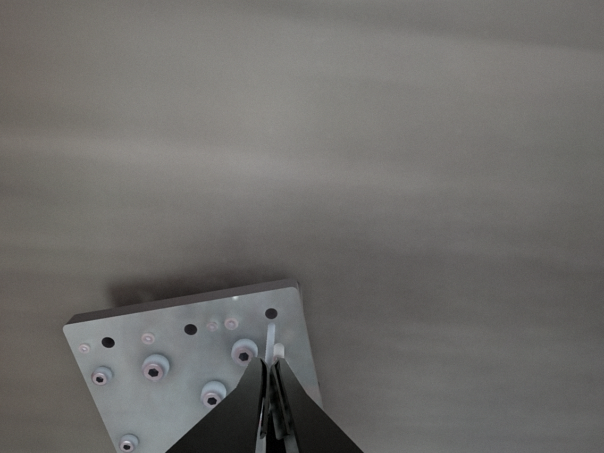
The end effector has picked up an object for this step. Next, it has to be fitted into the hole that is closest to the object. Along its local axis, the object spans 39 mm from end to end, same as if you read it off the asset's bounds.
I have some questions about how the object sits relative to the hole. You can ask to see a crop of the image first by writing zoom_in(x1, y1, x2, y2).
zoom_in(230, 280, 330, 380)
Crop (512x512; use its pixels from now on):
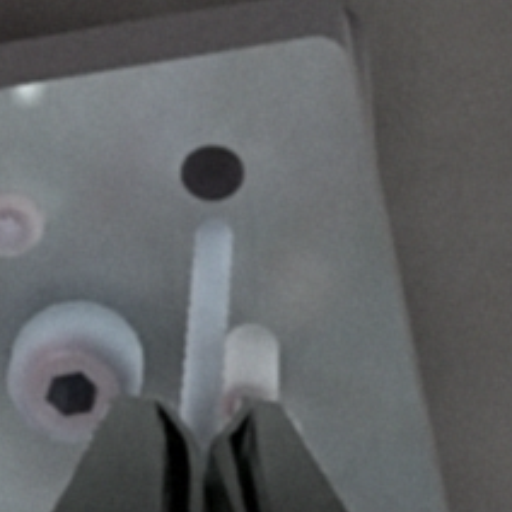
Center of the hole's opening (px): (212, 173)
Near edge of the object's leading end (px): (215, 215)
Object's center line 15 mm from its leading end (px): (207, 330)
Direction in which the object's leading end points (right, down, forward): [-0.03, -0.35, 0.94]
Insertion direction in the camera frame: [-0.04, -0.34, 0.94]
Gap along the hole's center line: 2.3 mm
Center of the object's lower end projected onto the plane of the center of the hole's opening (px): (214, 218)
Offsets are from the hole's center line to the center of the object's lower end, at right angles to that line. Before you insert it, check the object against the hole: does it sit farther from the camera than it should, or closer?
Farther
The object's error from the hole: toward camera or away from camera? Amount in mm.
Away from camera, 4.9 mm.
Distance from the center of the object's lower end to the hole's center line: 4.9 mm
